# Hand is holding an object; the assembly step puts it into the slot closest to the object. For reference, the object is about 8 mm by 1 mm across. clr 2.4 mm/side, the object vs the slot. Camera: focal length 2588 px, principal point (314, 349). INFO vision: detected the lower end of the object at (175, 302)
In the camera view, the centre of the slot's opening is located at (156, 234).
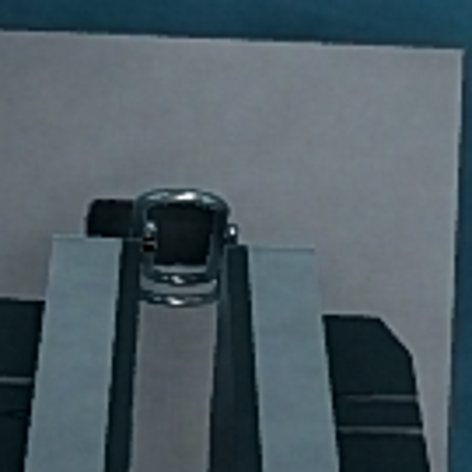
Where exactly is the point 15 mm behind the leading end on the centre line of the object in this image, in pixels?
(181, 249)

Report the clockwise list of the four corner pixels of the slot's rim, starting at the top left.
(85, 198), (229, 203), (226, 269), (83, 264)

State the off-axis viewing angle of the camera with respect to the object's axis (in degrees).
16

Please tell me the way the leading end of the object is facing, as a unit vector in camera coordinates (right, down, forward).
[-0.08, 0.25, 0.96]

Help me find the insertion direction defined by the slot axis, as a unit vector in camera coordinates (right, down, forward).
[-0.07, -0.05, 1.00]

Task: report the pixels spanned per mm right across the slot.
11.1

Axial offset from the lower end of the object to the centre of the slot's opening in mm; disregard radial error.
Unclear when looking along the axis: roughly 10 to 34 mm. A side view would help.

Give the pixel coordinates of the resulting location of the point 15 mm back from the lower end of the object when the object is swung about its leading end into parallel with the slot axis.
(179, 309)

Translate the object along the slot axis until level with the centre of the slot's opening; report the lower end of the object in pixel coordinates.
(170, 294)

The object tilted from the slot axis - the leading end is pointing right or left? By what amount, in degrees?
1° left

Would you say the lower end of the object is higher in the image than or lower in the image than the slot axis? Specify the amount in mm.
5.5 mm lower

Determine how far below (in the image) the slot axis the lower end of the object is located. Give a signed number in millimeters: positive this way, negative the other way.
5.5

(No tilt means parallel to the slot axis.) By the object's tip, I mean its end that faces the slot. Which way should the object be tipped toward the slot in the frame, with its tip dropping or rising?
rising

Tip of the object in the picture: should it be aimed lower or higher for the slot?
higher

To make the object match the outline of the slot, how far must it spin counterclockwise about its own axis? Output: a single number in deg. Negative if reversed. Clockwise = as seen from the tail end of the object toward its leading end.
1
